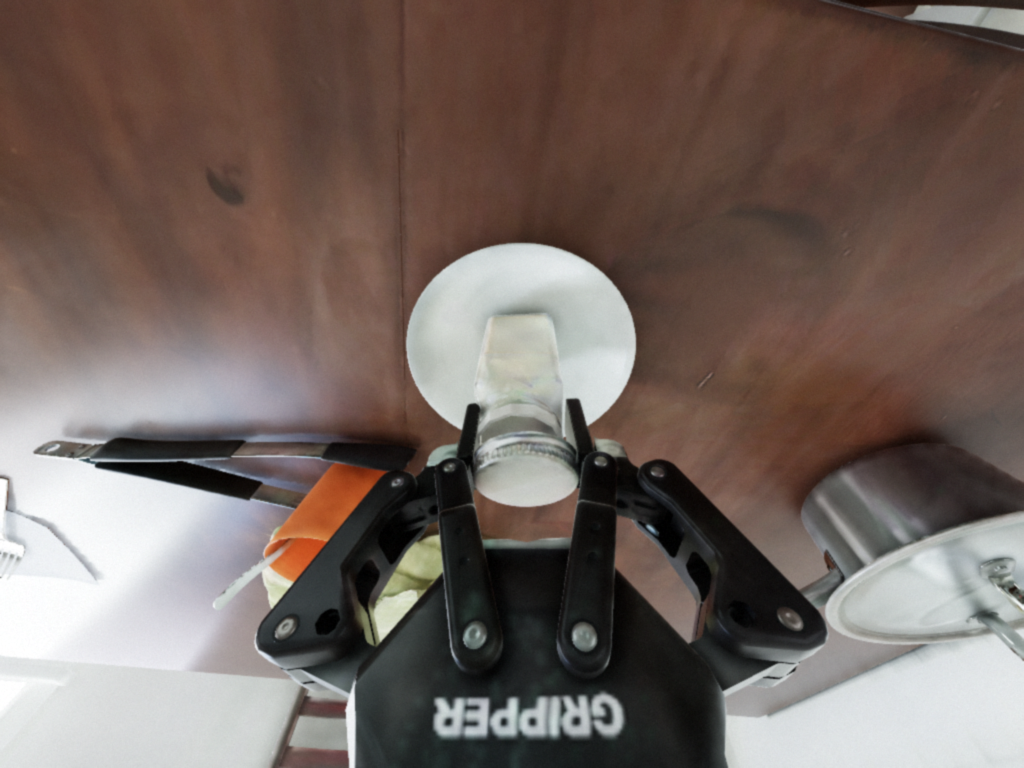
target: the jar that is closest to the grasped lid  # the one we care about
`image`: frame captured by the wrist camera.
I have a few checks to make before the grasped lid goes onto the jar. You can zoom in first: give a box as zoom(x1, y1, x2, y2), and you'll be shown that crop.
zoom(430, 320, 620, 510)
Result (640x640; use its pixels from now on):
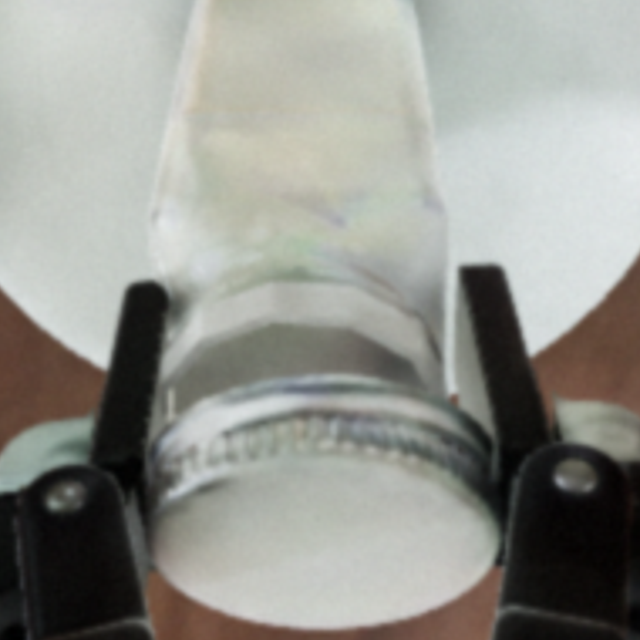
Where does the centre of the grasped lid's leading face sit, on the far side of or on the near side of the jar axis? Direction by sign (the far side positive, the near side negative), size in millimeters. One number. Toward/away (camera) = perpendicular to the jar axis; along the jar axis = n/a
1.6
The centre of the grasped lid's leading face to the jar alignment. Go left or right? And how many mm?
left, 2.7 mm
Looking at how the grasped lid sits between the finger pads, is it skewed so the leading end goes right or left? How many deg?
right, 1°
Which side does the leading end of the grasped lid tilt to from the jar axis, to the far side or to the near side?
near side
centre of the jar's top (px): x=300, y=427
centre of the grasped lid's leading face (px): x=322, y=478
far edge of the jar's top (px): x=301, y=526
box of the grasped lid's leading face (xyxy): [145, 370, 499, 566]
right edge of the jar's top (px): x=449, y=428
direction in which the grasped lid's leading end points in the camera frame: [0.02, -0.71, 0.71]
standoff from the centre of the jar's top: 7.3 mm
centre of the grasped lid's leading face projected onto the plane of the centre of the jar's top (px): x=321, y=436
